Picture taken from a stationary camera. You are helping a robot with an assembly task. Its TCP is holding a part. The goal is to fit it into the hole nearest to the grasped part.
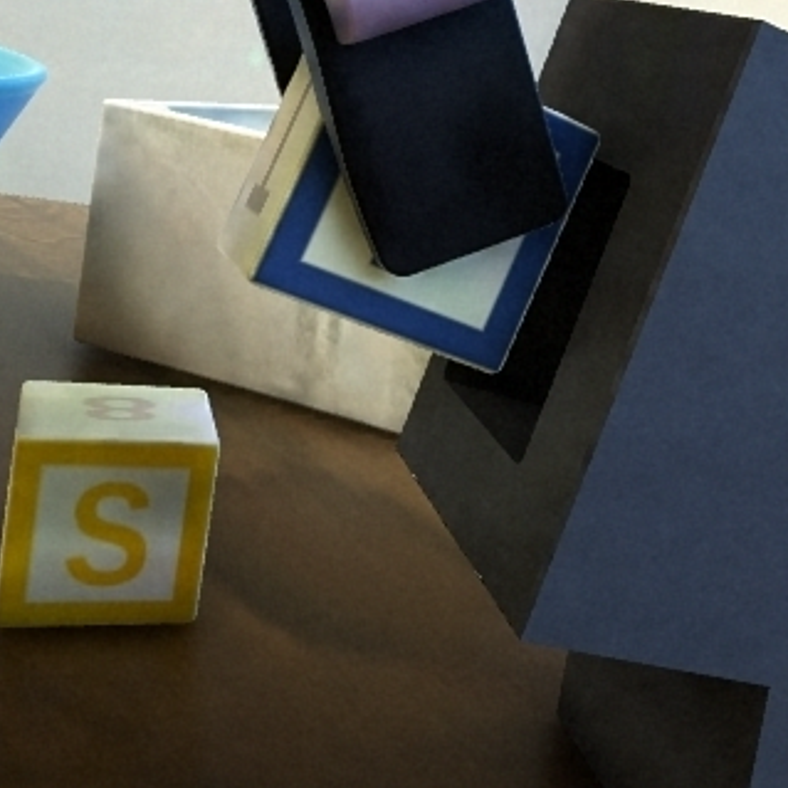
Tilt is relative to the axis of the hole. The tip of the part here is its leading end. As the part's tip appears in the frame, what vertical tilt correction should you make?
Tip tilted up

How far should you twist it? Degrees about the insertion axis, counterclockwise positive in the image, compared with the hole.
-5

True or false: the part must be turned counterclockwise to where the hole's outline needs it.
False

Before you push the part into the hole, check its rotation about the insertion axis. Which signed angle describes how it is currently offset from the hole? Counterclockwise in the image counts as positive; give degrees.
+5°

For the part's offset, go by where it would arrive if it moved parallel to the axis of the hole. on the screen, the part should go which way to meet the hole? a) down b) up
a

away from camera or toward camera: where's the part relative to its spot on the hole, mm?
away from camera, 2 mm

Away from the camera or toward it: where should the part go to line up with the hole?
Toward it

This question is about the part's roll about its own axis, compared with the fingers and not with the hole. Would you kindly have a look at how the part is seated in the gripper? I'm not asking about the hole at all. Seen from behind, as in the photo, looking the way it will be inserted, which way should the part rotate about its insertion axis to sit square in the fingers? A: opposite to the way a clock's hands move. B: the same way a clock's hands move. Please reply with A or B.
B

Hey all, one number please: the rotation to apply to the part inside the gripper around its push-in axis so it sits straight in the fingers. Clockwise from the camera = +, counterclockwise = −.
5°

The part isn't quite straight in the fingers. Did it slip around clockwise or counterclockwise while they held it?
It slipped around counterclockwise, 5 degrees.
